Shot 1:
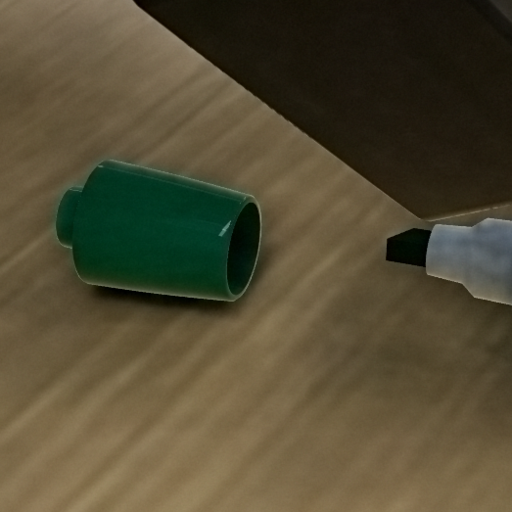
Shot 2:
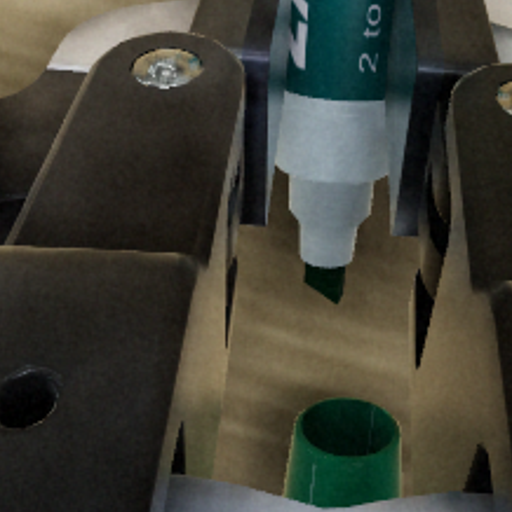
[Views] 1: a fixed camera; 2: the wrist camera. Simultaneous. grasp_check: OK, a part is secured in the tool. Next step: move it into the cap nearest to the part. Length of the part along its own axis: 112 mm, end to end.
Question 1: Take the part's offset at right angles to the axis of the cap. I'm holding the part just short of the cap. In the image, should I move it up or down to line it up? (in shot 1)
down
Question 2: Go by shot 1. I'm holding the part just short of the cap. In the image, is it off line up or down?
up
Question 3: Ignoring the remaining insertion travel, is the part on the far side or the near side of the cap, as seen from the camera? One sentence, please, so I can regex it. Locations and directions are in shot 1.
It is on the far side.
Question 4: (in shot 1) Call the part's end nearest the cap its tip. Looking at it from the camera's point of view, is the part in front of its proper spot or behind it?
behind
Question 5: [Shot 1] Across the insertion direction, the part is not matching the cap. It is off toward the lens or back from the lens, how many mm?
Back from the lens, 1.6 mm.
